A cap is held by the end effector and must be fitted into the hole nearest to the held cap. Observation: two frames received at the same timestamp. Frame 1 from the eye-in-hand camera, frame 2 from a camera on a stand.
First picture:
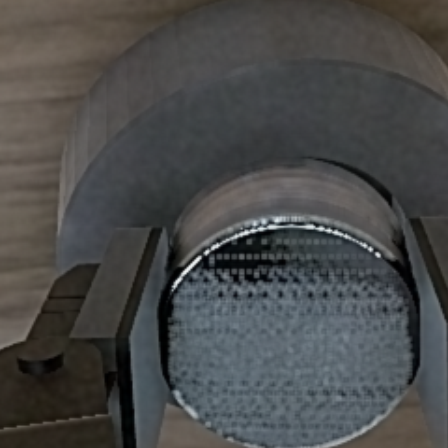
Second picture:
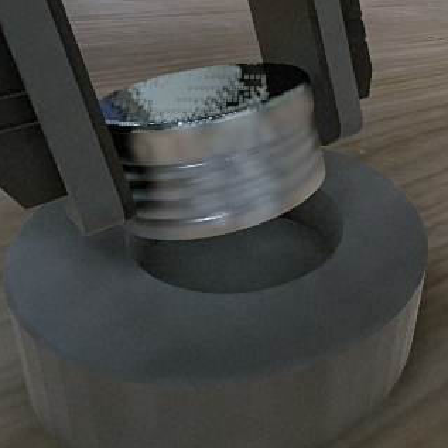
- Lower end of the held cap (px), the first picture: [287, 269]
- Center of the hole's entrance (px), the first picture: [289, 258]
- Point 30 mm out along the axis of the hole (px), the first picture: [324, 413]
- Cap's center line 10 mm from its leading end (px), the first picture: [288, 305]
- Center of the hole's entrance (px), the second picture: [241, 221]
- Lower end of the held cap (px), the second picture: [227, 186]
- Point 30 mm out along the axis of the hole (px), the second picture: [242, 66]
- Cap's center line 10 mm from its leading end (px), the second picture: [214, 134]
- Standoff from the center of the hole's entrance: 6.1 mm
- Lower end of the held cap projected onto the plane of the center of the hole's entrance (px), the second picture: [227, 214]
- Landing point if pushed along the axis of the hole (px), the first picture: [281, 241]

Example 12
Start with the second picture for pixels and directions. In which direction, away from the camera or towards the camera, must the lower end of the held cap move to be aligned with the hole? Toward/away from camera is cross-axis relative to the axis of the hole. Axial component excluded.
Towards

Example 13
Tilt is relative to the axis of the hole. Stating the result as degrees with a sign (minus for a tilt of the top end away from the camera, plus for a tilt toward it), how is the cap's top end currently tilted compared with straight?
-8°
